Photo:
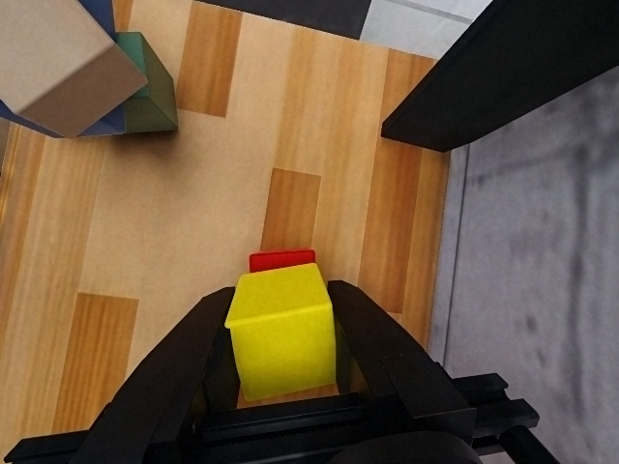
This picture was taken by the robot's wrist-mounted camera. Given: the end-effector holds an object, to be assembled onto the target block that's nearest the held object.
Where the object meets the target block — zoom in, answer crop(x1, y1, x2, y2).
crop(200, 240, 380, 420)
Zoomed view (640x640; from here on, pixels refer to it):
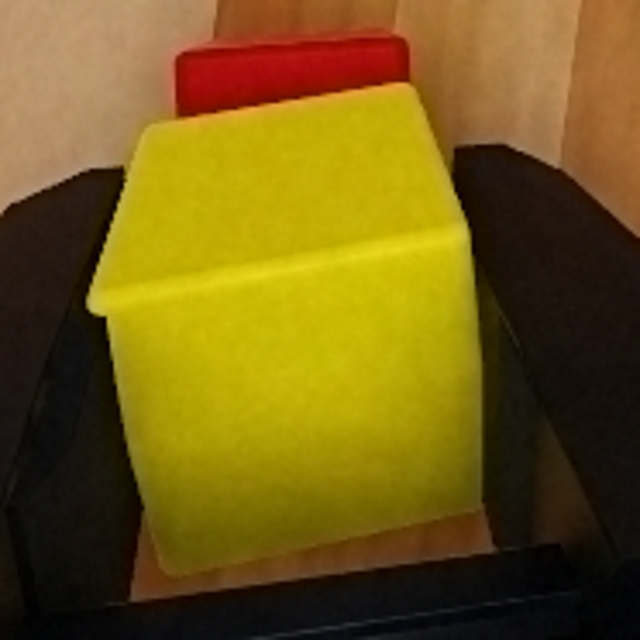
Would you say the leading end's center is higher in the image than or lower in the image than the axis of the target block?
lower
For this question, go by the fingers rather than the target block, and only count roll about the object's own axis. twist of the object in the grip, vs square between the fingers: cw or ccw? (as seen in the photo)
ccw
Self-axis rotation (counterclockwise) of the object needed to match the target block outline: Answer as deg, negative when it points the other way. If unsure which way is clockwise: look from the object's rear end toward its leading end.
-5
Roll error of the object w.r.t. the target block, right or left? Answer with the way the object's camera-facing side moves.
left
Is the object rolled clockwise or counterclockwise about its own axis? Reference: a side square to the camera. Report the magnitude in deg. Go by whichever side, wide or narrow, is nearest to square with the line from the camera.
6° counterclockwise
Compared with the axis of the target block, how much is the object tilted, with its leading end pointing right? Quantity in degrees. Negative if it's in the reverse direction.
-2
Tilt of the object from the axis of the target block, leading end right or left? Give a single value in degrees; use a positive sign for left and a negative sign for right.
2
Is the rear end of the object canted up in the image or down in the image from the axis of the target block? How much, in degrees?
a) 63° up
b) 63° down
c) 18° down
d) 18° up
c
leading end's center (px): (299, 212)
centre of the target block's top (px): (299, 160)
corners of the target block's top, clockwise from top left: (171, 52), (408, 35), (424, 266), (185, 290)
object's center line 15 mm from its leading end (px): (304, 299)
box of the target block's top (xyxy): [171, 35, 424, 290]
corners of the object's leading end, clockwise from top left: (142, 121), (412, 76), (438, 292), (193, 340)
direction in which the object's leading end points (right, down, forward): [-0.13, -0.28, 0.95]
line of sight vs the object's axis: 33°
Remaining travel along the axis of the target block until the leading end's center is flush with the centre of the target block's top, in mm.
Unclear when looking along the axis: roughly 1 to 13 mm. A look from the side would help.
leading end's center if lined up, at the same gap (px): (298, 174)
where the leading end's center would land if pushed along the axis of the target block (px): (300, 196)
